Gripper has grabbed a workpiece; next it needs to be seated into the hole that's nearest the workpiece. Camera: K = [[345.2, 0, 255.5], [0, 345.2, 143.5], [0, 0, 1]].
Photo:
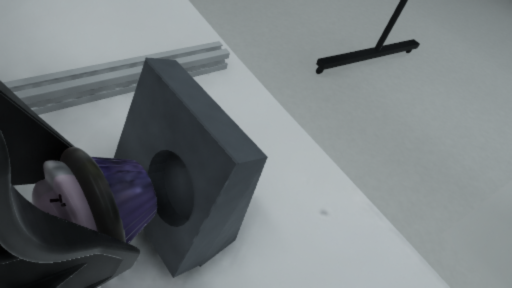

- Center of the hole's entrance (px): (169, 188)
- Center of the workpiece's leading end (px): (143, 187)
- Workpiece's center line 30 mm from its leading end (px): (79, 213)
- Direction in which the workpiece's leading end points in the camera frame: [0.73, -0.29, 0.61]
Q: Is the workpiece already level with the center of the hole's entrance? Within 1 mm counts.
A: No
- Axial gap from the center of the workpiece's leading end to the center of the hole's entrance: 1.6 cm
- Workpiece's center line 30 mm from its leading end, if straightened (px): (79, 202)
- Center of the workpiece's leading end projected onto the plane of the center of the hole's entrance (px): (171, 181)
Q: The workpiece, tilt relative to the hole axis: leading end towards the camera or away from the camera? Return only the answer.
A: Towards
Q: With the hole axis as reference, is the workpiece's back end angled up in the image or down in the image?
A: Down
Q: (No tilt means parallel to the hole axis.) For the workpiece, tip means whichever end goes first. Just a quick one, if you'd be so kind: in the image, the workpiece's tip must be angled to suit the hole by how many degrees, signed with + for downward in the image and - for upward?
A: +9°
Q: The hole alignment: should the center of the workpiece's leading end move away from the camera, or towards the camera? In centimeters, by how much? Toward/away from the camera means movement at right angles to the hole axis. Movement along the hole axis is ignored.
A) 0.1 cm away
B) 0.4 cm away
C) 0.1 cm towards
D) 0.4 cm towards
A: B
